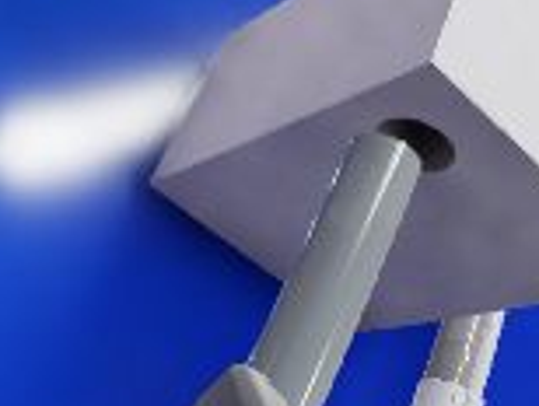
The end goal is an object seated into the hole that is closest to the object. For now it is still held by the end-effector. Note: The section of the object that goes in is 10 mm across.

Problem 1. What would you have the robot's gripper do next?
Swing the object's rear end 3° towards the camera, pivoting on its leading end. Shift the object 3.0 mm right and 0.7 mm away from the camera. Then slide it straight in.
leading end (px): x=386, y=155
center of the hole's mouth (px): x=413, y=145
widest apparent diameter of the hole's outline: 86 px
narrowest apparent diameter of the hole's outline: 49 px
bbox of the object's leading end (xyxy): [352, 132, 421, 176]
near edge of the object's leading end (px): x=392, y=136
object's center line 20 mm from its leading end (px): x=330, y=284
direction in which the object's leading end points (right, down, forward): [0.40, -0.77, 0.50]
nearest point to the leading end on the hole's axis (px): x=406, y=165
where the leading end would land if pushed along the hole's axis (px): x=394, y=135
